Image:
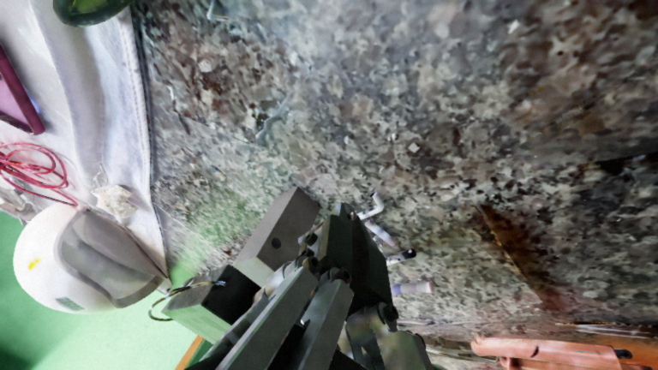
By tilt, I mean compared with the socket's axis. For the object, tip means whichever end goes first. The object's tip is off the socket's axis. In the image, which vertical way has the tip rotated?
Down
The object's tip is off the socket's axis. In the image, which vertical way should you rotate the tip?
Up
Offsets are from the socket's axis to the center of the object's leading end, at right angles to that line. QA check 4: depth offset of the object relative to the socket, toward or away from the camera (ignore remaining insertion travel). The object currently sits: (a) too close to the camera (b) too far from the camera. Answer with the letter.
b
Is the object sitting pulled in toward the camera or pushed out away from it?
Pushed out away from the camera, 6.8 mm.
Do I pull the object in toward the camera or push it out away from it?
Pull it in toward the camera, 6.8 mm.
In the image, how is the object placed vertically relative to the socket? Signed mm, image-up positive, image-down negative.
-5.0 mm
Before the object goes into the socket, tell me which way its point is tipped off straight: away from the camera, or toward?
Away
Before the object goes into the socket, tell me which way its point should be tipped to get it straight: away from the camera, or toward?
Toward
